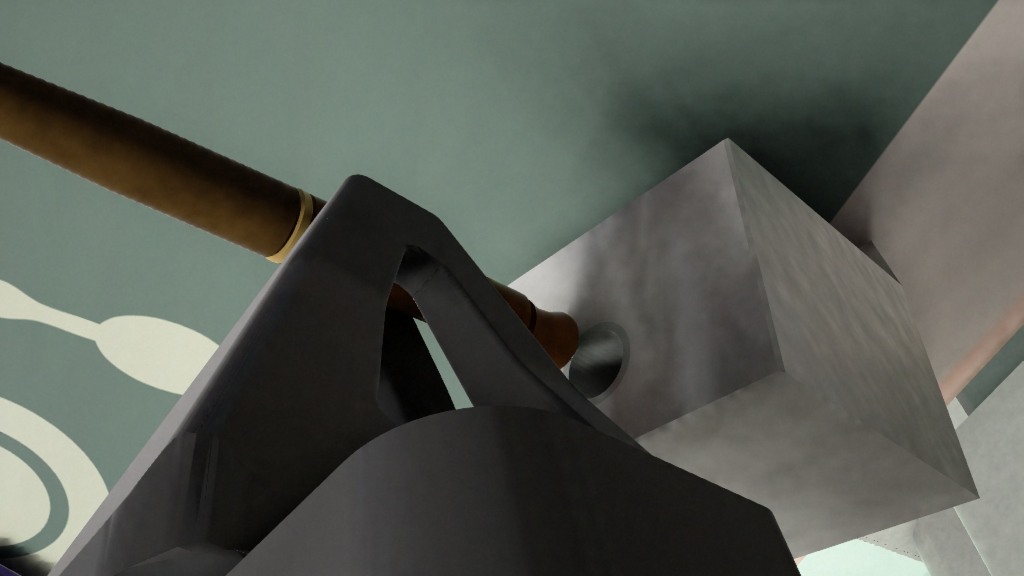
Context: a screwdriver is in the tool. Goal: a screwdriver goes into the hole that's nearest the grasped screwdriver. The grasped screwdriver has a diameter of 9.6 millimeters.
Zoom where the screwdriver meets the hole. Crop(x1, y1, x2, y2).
crop(490, 270, 640, 420)
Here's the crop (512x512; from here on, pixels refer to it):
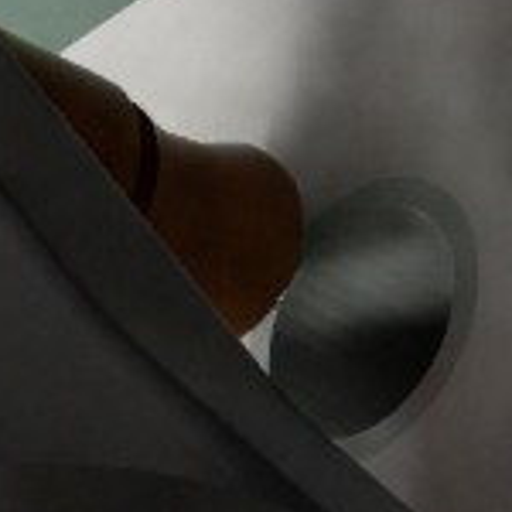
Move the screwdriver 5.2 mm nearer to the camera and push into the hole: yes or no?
No. Swing the screwdriver's back end 4° toward the top of the picture and 4° further from the camera, pivoting on its leading end. Then make that move, and push it straight in.
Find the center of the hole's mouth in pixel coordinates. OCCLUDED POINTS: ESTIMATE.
(359, 320)
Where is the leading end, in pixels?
(232, 252)
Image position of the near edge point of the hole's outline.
(433, 361)
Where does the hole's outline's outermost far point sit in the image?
(289, 282)
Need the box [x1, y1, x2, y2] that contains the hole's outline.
[268, 204, 454, 439]
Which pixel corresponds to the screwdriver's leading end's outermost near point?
(296, 286)
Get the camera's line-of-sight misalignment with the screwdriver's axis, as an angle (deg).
49
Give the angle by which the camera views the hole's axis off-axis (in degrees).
50
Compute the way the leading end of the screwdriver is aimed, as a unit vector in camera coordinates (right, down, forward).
[0.72, 0.34, 0.60]
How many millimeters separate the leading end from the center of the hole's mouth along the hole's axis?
4.1 mm
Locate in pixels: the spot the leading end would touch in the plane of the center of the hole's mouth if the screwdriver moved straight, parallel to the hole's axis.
(294, 286)
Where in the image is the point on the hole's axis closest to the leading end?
(296, 286)
